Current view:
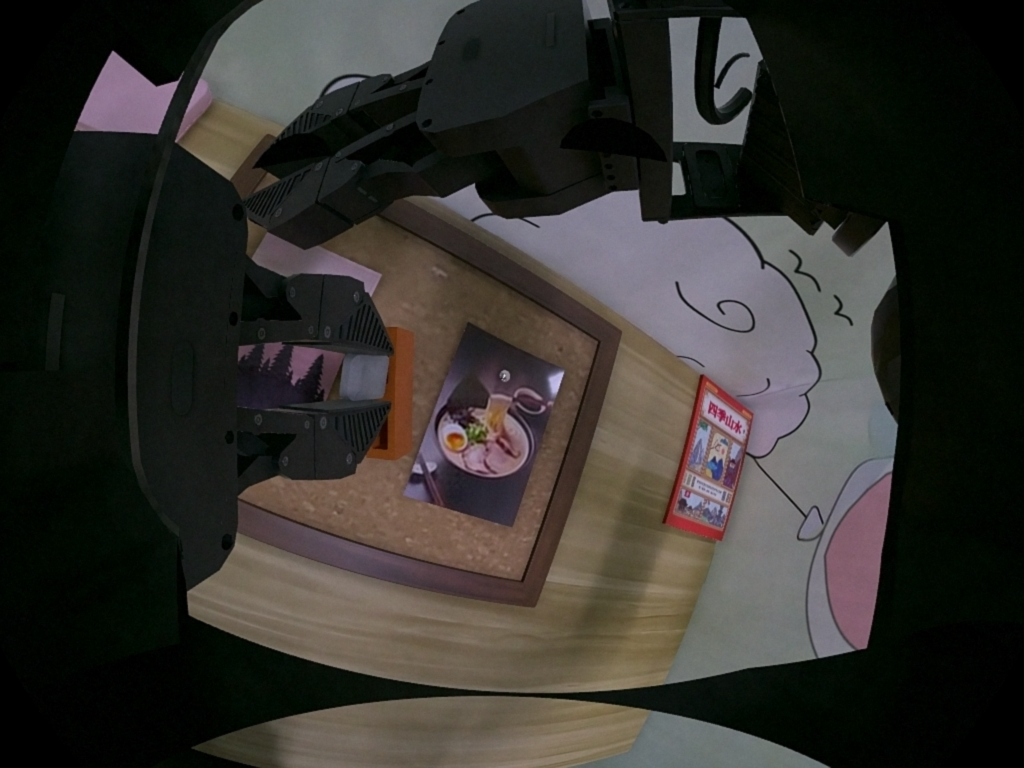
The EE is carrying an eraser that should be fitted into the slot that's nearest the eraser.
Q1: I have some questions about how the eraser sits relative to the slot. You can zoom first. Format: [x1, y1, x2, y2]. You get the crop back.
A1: [300, 290, 420, 410]
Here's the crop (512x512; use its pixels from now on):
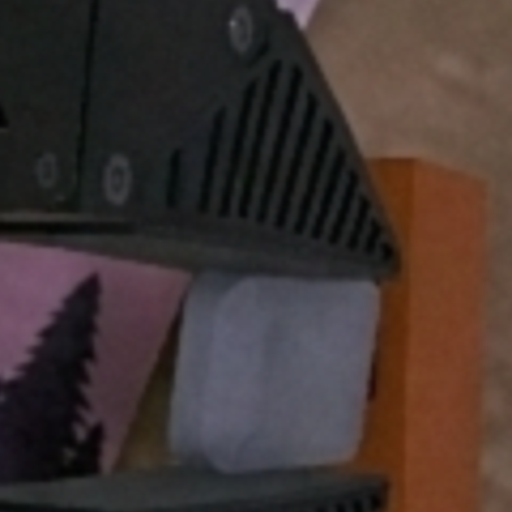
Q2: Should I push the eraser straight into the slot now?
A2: No. Roll the eraser 8° counterclockwise, as seen from its rear end. Move the eraser 8.8 mm toward the top of the picture. Then push it straight in.
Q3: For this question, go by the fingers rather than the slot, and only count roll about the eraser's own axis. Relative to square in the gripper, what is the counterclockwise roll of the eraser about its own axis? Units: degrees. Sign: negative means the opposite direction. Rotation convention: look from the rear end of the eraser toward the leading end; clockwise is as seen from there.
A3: -7
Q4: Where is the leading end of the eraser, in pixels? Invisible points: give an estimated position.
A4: (342, 366)
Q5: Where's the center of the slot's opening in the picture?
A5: (342, 304)
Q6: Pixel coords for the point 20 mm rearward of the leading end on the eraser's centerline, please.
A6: (284, 369)
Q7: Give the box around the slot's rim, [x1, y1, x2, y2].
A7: [305, 207, 382, 402]
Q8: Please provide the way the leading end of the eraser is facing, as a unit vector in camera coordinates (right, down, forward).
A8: [0.06, -0.03, 1.00]
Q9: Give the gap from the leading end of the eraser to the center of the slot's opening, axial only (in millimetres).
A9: 0.2 mm
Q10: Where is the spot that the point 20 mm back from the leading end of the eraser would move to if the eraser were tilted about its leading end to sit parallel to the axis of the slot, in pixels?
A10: (282, 367)
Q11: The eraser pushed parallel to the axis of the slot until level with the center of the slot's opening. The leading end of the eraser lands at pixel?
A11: (343, 366)
